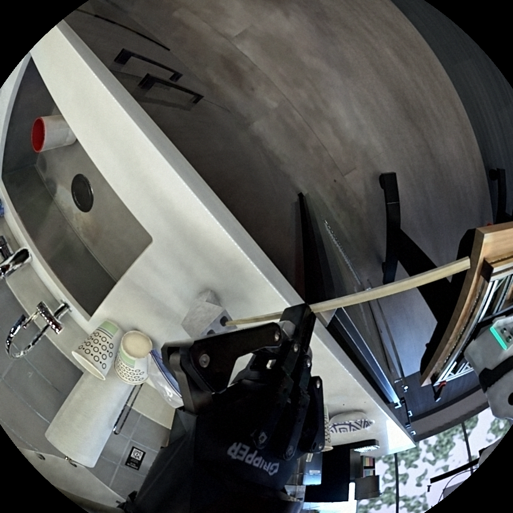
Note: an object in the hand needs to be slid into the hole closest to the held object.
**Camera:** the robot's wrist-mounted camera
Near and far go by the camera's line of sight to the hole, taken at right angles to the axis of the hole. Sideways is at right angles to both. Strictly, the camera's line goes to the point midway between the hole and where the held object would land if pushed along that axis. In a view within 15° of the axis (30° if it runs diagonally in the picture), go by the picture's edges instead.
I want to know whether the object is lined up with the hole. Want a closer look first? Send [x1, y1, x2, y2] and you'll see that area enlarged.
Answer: [180, 260, 280, 360]
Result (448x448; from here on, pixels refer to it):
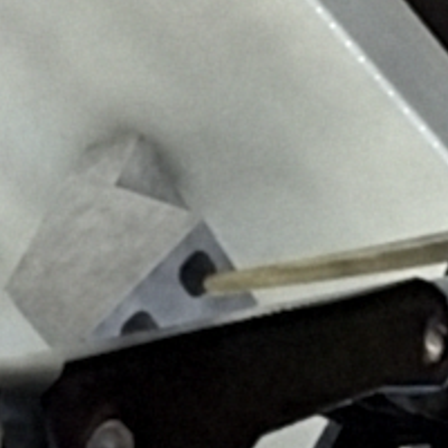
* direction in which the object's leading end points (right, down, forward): [-0.72, 0.31, 0.62]
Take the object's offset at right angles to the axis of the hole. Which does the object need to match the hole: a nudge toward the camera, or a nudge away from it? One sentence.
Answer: It needs a nudge toward the camera.
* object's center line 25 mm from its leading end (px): [283, 275]
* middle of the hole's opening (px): [198, 273]
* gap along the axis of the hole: 2.4 mm
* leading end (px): [212, 285]
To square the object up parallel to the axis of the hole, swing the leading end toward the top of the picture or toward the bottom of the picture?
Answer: up
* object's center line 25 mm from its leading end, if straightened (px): [283, 312]
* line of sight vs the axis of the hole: 41 degrees
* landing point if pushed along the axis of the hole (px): [206, 282]
